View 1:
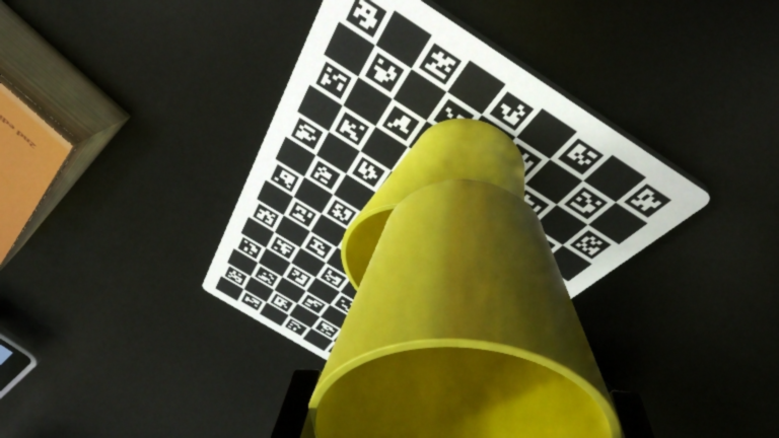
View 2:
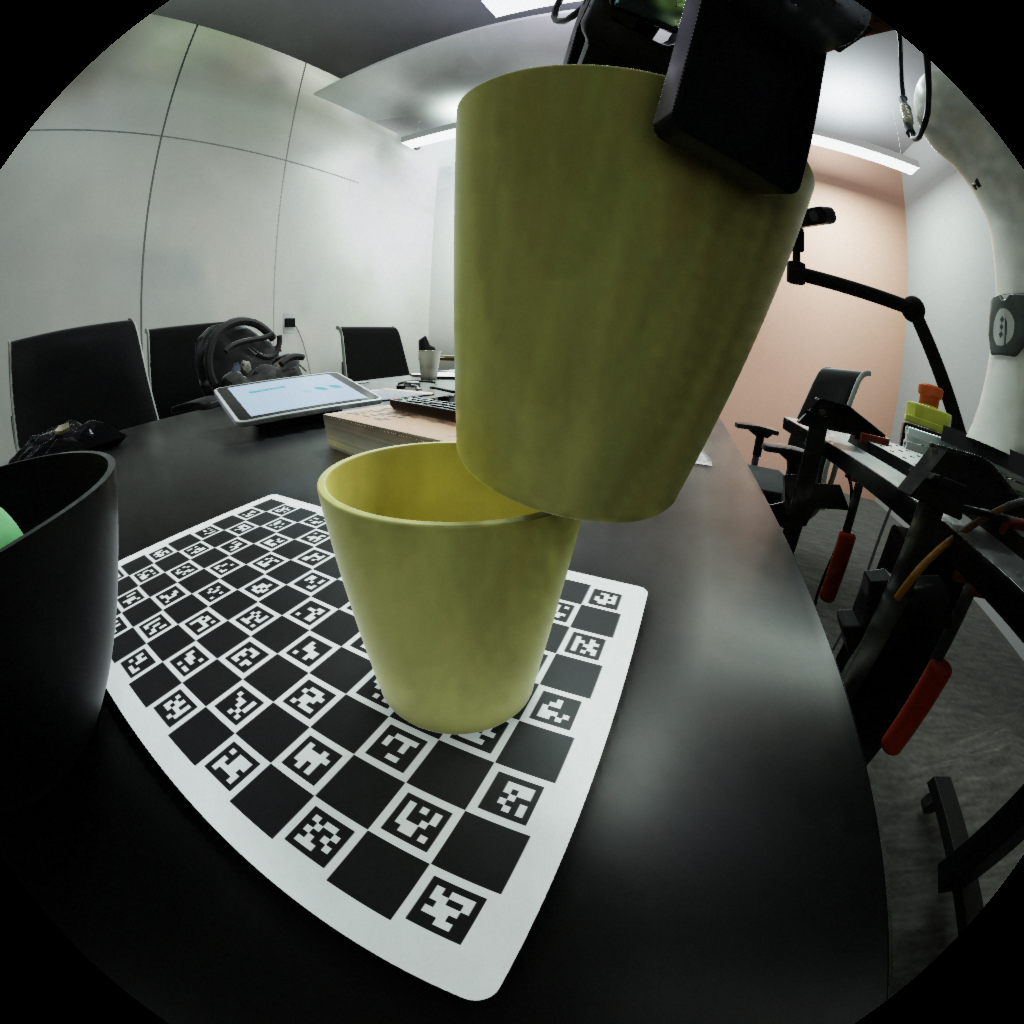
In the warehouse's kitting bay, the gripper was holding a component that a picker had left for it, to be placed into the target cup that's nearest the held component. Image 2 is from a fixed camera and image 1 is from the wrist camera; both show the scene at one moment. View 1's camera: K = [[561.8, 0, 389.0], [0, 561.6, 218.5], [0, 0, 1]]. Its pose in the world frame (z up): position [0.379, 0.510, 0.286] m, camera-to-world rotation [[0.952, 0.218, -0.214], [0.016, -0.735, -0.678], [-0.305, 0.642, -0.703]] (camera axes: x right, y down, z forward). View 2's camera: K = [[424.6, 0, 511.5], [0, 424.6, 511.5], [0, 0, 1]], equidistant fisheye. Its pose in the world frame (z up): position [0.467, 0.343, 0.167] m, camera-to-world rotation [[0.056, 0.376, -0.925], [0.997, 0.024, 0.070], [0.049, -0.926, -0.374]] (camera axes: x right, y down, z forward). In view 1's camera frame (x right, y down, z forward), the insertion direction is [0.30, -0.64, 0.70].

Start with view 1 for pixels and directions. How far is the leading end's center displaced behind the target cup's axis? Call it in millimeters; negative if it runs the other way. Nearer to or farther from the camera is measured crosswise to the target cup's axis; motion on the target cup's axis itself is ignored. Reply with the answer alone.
-31.9
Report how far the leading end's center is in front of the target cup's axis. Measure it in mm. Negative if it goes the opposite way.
31.9
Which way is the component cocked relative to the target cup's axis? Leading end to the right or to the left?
Left
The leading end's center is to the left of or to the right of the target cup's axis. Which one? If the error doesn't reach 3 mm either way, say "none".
Right
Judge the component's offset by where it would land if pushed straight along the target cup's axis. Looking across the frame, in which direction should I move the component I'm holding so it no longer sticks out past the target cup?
To the left.
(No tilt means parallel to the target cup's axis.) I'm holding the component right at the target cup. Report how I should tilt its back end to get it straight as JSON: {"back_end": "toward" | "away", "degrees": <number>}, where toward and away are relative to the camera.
{"back_end": "away", "degrees": 7}
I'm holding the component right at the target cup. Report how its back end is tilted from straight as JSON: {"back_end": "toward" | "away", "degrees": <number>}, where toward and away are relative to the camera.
{"back_end": "toward", "degrees": 7}
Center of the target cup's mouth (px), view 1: (428, 276)
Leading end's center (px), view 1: (462, 243)
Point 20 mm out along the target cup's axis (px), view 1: (415, 313)
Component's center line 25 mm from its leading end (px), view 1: (461, 291)
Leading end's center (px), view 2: (568, 462)
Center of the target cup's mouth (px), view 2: (453, 470)
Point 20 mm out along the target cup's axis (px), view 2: (454, 401)
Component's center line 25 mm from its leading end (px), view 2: (590, 369)
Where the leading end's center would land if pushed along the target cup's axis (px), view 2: (565, 488)
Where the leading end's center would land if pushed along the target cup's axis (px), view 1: (466, 230)
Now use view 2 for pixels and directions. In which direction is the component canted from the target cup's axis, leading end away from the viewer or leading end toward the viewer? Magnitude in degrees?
11° away
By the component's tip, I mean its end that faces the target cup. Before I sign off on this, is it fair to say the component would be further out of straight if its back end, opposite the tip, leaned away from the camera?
No
